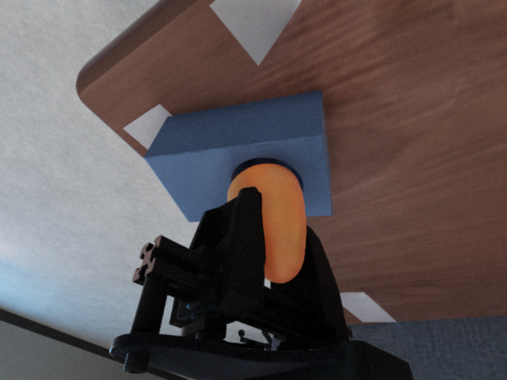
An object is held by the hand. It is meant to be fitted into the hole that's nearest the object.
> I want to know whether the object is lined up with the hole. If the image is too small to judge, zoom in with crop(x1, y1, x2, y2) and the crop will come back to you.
crop(180, 80, 450, 350)
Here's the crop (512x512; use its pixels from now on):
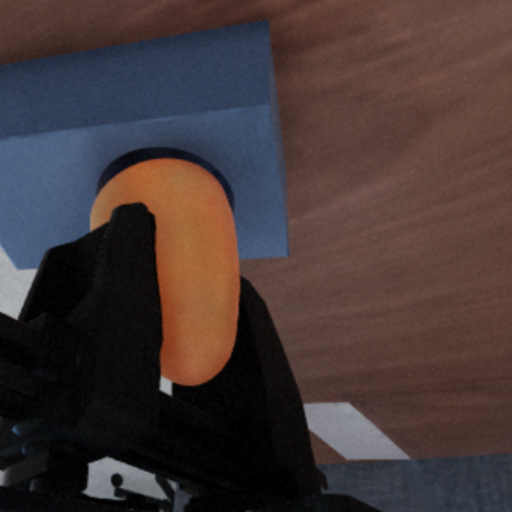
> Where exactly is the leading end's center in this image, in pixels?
(159, 214)
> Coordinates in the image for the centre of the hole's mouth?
(165, 200)
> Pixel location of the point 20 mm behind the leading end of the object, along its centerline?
(172, 272)
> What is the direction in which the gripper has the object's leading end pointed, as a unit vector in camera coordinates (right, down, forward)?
[-0.12, -0.65, 0.75]
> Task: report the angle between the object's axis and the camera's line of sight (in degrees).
43
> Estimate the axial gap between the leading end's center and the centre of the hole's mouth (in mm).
9
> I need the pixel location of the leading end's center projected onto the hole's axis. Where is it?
(161, 226)
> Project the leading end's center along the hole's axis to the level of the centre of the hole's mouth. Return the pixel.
(163, 188)
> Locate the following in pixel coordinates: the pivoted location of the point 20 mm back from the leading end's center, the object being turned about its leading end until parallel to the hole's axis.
(149, 278)
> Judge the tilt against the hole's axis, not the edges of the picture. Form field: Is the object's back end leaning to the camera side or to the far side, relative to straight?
The back end leans 8° to the camera side.
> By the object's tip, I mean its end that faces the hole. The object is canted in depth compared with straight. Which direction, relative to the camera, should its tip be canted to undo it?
Toward the camera
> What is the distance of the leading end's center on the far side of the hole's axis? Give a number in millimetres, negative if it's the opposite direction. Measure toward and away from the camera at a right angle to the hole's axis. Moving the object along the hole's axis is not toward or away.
-5
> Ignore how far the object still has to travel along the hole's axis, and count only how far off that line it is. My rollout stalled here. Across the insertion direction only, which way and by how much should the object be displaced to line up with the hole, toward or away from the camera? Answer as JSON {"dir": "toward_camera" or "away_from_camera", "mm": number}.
{"dir": "away_from_camera", "mm": 5}
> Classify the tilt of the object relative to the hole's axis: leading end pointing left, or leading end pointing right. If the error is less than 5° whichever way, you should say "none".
Left
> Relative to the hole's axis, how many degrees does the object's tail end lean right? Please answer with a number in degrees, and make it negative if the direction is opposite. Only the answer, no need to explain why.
14
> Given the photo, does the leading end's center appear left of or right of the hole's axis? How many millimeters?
1 mm left
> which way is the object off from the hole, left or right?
left
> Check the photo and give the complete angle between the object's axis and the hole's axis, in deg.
17
